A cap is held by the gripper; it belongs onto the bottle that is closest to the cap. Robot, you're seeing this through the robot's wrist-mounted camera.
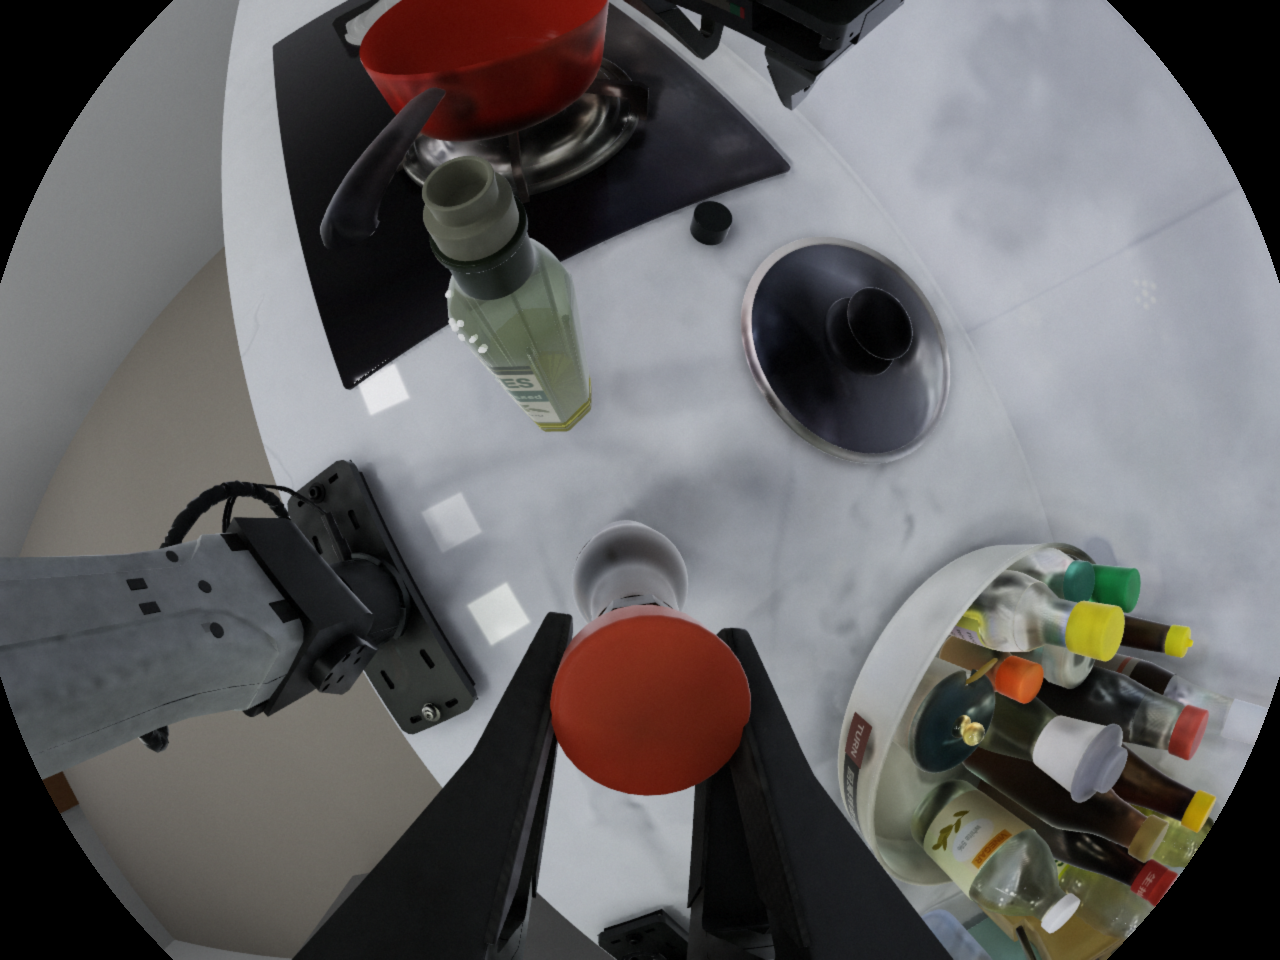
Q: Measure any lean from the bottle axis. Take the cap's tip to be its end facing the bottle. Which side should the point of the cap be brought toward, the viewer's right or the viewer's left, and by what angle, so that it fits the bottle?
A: The viewer's right, 3°

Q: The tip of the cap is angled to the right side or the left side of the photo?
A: It is angled to the left side.

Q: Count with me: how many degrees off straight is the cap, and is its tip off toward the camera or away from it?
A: 3 degrees, away from the camera.

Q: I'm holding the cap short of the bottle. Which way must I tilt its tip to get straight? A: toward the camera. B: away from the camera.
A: A

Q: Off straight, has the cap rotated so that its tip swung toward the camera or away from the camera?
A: Away from the camera

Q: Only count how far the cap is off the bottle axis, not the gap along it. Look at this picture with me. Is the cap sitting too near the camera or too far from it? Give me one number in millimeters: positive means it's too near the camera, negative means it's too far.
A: +2.6 mm

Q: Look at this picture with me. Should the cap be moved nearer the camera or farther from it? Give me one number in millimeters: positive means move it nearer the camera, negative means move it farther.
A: -2.6 mm
